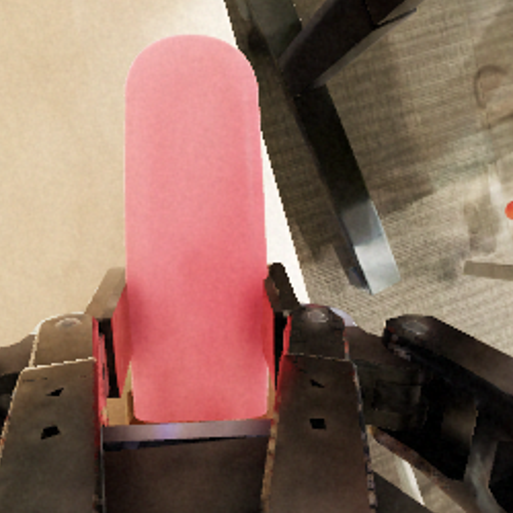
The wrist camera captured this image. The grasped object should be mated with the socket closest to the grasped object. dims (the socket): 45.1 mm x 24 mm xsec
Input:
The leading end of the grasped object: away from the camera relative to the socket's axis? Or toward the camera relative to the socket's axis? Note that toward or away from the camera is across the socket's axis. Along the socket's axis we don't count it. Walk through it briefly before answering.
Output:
Leading end at [201, 400], socket at [194, 400]
Gap along the axis ≈ 1.3 mm
Pushed straight in, it lands at [201, 404]
Its miss has a component of 3.7 px toward the camera
Scale that way ≈ 1.9 px/mm
Offset = 3.7 / 1.9 = 1.9 mm
Final answer: toward

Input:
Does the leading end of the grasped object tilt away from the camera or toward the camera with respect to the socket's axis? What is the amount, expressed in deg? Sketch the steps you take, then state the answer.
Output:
Leading end at [201, 400]
50 mm back along its center line: [197, 253]
If it were straight, that would be at [198, 255]
The difference has a component of 1.3 px away from the camera
At about 1.09 px/mm, that's 1.3 / 1.09 = 1.2 mm
Its back end leans asin(1.2 / 50) = 1° that way, so its leading end points toward the camera
Final answer: 1 deg toward

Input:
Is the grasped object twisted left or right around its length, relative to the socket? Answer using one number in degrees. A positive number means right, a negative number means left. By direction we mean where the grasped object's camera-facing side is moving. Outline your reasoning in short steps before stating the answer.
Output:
Across its leading end, its midline runs from [136, 402] to [265, 398]
Matched to the socket, that would run from [136, 408] to [263, 393]
So it's rolled about 8° left
Final answer: -8

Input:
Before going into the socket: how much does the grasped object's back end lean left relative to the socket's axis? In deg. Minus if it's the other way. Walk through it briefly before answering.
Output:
Leading end at [201, 400]
50 mm back along its center line: [197, 253]
If it were straight, that would be at [198, 255]
The difference has a component of 1.1 px left
At about 3.5 px/mm, that's 1.1 / 3.5 = 0.3 mm
Its back end leans asin(0.3 / 50) = 0° that way
Final answer: 0

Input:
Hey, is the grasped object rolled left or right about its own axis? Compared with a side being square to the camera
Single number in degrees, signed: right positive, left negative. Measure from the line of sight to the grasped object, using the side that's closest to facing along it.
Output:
-1

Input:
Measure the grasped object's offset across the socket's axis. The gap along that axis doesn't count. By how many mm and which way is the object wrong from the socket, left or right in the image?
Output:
2.1 mm right

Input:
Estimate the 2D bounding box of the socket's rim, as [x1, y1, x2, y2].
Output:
[124, 373, 270, 434]

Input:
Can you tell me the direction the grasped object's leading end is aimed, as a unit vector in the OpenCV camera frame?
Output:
[0.01, 0.94, 0.34]

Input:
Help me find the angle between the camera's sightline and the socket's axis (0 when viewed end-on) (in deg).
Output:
53
